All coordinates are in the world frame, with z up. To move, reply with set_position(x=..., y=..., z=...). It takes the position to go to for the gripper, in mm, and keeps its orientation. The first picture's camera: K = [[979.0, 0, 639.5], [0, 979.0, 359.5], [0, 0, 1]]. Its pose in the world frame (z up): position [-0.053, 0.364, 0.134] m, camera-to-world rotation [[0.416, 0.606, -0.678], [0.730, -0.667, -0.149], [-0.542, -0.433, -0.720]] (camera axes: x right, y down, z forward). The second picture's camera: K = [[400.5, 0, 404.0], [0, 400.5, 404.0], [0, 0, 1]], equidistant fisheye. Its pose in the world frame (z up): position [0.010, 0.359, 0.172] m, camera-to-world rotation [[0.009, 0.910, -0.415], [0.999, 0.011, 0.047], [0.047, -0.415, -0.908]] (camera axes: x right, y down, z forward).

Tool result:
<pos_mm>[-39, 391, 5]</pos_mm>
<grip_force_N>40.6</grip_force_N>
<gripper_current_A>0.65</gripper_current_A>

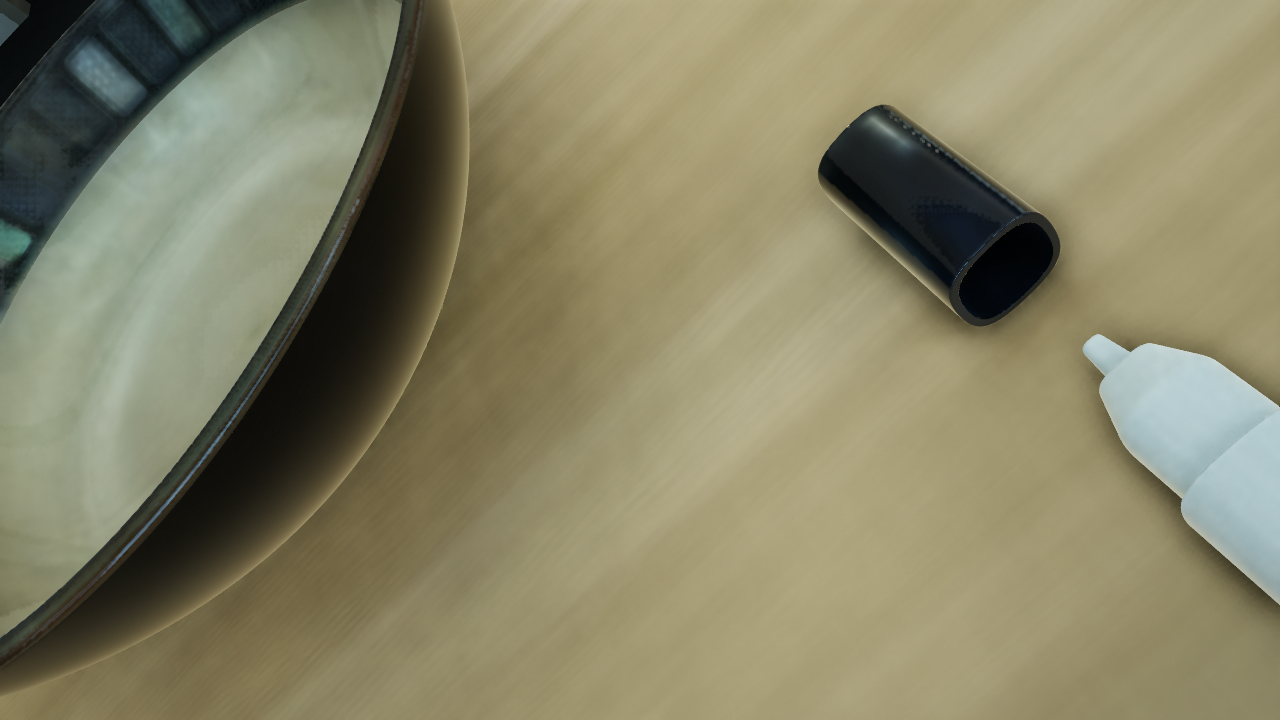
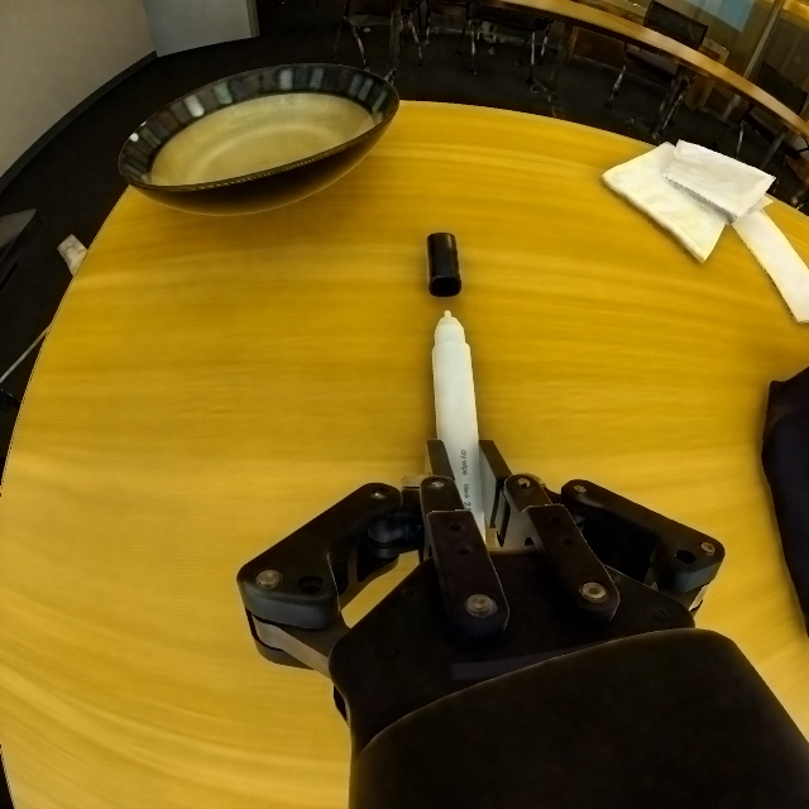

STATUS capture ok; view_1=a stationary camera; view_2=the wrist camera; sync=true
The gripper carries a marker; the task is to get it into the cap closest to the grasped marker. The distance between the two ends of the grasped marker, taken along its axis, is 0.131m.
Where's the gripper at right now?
[-39, 391, 5]
